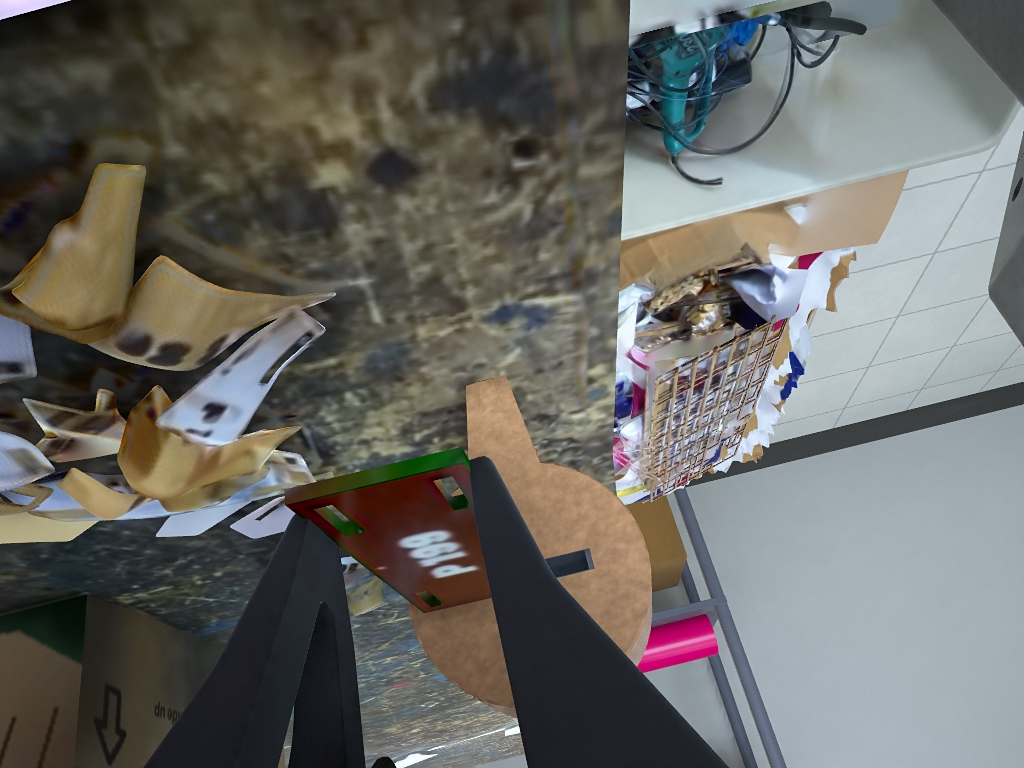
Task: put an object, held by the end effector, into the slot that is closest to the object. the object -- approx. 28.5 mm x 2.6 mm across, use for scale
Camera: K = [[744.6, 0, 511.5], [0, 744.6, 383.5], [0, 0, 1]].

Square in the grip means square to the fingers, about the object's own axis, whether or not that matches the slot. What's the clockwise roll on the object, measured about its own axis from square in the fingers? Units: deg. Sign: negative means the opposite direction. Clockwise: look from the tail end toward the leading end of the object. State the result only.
2
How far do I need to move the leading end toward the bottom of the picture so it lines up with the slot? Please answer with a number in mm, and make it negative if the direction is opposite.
-4.6
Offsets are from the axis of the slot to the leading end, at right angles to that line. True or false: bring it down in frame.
False
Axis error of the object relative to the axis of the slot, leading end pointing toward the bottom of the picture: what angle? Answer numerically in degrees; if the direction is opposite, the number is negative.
-1
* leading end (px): [479, 595]
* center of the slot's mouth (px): [526, 574]
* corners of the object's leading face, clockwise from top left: [422, 602], [534, 577], [536, 587], [424, 613]
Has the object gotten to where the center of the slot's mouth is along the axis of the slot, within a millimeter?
yes
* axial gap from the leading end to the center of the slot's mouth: 0.1 mm
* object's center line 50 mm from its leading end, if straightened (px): [425, 531]
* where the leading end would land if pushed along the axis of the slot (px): [479, 595]
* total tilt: 1°
